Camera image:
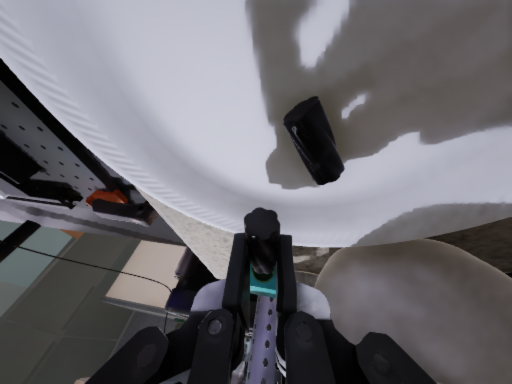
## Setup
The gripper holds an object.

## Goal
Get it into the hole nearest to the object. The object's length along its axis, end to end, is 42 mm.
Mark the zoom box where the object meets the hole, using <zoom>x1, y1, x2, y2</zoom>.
<zoom>170, 200, 320, 350</zoom>
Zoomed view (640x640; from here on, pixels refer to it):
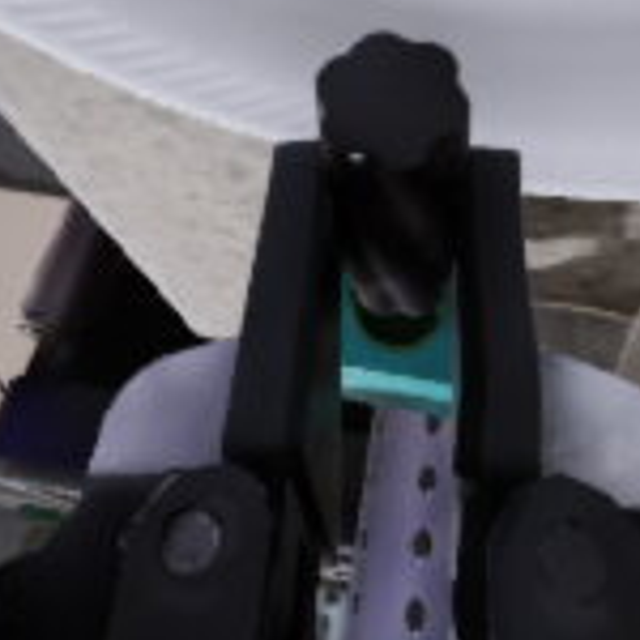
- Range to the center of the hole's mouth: 15.5 cm
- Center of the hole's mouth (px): (396,298)
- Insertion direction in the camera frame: [0.08, 0.67, 0.74]
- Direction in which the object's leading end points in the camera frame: [0.07, 0.69, 0.72]
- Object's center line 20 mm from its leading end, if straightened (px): (390,198)
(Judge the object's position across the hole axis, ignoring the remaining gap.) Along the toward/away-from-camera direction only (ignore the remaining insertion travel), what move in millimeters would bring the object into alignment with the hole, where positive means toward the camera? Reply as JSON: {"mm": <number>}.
{"mm": -9.6}
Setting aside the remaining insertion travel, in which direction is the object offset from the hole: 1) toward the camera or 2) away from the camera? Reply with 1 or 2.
1
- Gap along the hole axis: 4.26 cm
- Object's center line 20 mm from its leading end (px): (391,194)
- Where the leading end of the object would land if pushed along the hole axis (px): (411,351)
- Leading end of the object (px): (399,262)
